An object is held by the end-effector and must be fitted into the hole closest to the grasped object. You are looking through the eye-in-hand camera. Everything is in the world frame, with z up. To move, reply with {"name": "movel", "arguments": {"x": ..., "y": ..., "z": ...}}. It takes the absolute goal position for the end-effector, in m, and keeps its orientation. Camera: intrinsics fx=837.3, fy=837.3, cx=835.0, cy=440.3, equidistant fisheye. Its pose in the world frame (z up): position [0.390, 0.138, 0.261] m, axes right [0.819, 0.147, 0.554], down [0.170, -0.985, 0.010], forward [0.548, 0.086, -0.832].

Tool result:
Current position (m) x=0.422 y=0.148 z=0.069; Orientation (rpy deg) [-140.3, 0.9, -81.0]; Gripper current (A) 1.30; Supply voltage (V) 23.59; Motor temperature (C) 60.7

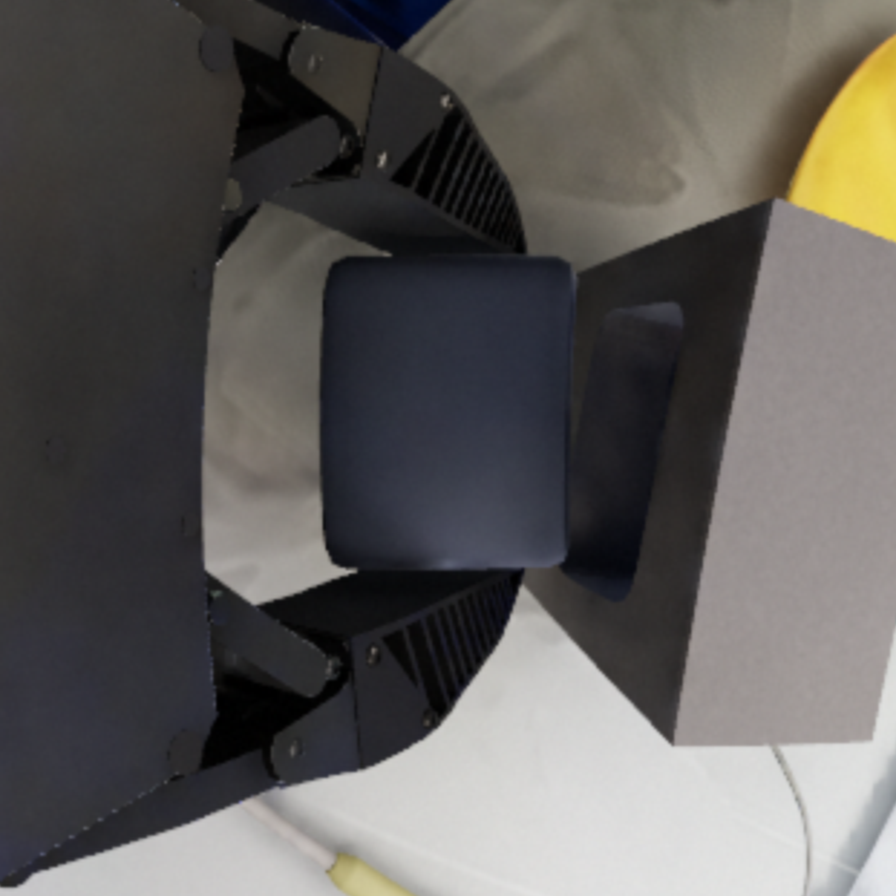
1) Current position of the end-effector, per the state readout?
x=0.422 y=0.148 z=0.069
